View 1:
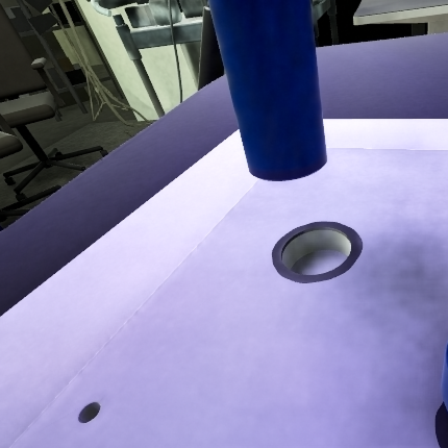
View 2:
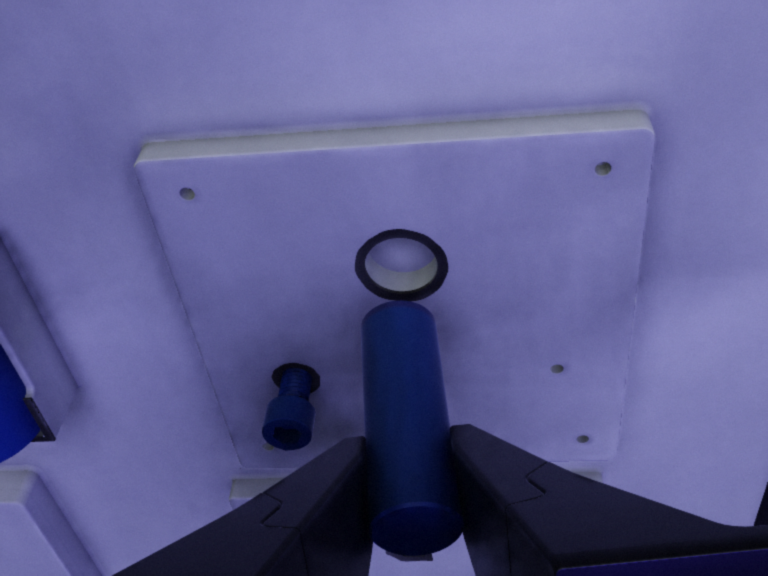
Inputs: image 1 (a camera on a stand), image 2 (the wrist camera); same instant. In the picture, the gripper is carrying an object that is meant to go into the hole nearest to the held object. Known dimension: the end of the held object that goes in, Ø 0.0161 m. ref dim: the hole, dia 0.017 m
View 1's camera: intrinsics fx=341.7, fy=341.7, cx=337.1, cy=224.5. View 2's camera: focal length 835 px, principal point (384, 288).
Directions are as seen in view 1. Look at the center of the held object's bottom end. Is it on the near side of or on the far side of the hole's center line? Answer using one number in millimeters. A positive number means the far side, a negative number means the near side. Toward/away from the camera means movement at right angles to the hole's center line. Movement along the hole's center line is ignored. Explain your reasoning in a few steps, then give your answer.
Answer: View 1: leading end at (288, 165), hole at (316, 249)
View 2: leading end at (398, 326), hole at (401, 266)
Let g be the gap along the axis, d the offset away from view 1's camera, and s the offset to the right in view 1
s ≈ -1.6 mm
In view 1 it looks 18.0 mm out along the axis: 0.76 g + 0.65 d + 0.01 s = 18.0
In view 2 it looks 12.8 mm out along the axis: 0.64 g - 0.48 d + 0.6 s = 12.8
Solving: g = 22.5 mm, d = 1.4 mm
Answer: 1.4
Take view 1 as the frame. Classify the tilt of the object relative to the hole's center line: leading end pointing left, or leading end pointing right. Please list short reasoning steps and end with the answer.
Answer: Leading end at (288, 165)
20 mm back along its center line: (270, 58)
If it were straight, that would be at (263, 60)
The difference has a component of 7.0 px right
At about 5.84 px/mm, that's 7.0 / 5.84 = 1.2 mm
Its tail end leans asin(1.2 / 20) = 3° that way, so its leading end points left
Answer: left
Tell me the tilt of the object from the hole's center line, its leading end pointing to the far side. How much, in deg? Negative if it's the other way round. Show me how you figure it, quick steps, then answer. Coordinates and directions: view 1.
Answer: If it were straight, the object would be seen about 64° from end-on
It's seen about 68° from end-on
Its tail end leans 68 - 64 = 4° to the far side, so its leading end points to the near side
Answer: -4
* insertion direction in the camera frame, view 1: [0.13, 0.78, 0.61]
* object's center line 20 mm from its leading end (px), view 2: (404, 398)
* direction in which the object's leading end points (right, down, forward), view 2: [-0.05, -0.66, 0.75]
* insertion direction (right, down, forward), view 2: [0.05, -0.66, 0.75]
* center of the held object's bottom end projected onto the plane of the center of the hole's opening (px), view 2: (402, 259)
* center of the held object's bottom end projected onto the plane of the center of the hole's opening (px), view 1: (308, 246)
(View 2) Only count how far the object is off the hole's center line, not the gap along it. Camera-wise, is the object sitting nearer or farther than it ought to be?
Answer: nearer
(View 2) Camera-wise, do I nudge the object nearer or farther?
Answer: farther
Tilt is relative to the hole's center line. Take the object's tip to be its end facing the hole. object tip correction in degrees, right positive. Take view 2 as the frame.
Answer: 6
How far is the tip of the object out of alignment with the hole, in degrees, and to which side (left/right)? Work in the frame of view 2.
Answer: 6 degrees, left
